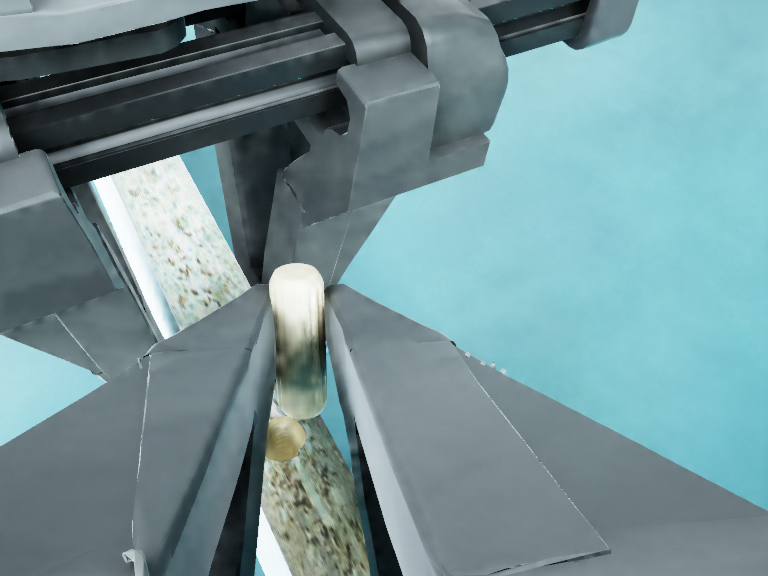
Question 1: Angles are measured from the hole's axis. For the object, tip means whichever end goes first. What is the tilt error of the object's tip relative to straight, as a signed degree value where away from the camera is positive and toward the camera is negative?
-25°
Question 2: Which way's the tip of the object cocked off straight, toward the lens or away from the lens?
Toward
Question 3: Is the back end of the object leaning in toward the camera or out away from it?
away
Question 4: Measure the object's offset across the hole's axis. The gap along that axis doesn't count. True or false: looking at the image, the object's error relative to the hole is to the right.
True
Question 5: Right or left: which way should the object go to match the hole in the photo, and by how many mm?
Left, 4 mm
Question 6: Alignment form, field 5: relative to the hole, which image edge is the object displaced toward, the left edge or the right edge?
Right edge
